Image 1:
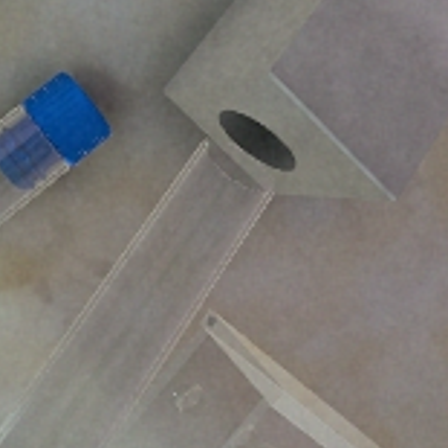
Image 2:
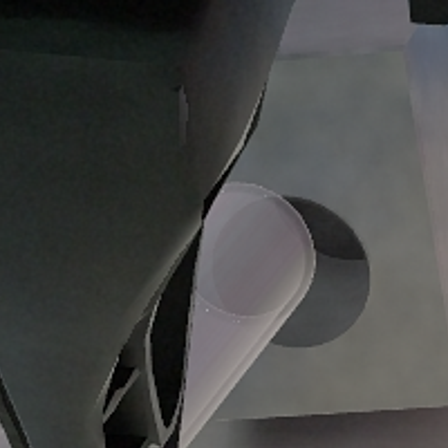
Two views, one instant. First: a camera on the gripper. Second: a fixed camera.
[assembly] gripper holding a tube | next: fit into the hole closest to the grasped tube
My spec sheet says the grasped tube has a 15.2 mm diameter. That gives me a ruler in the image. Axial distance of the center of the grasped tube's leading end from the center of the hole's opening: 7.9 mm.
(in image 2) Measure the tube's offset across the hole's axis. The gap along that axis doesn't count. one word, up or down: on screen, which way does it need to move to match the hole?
down
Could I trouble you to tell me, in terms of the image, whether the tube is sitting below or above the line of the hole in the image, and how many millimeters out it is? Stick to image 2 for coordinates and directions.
Above, 5 mm
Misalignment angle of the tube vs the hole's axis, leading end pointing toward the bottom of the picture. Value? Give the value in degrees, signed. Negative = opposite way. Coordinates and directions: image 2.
+3
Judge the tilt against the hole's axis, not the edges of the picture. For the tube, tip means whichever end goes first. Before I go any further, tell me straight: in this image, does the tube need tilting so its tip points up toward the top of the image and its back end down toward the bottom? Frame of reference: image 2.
Yes
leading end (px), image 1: [238, 166]
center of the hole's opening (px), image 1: [256, 140]
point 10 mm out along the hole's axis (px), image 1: [225, 183]
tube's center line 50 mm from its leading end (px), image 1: [62, 423]
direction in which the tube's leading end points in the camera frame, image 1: [0.57, -0.73, 0.39]
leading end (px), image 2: [243, 253]
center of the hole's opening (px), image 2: [290, 272]
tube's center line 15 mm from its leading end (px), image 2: [204, 300]
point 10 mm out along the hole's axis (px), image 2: [267, 308]
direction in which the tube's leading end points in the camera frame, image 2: [0.19, -0.36, 0.91]
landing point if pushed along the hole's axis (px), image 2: [261, 226]
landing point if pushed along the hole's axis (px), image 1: [263, 132]
